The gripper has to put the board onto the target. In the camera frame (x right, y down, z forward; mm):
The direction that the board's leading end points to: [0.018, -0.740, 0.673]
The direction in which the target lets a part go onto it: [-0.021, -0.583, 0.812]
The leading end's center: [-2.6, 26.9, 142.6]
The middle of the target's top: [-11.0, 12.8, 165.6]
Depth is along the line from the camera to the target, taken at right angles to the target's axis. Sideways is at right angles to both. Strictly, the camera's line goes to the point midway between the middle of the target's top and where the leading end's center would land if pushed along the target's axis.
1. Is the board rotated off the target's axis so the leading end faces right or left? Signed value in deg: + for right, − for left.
2
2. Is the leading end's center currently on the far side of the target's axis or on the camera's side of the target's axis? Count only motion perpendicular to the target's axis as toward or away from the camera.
Camera's side
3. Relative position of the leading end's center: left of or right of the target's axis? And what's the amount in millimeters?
Right, 7.7 mm
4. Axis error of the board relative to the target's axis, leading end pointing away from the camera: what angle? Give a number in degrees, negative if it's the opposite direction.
-12
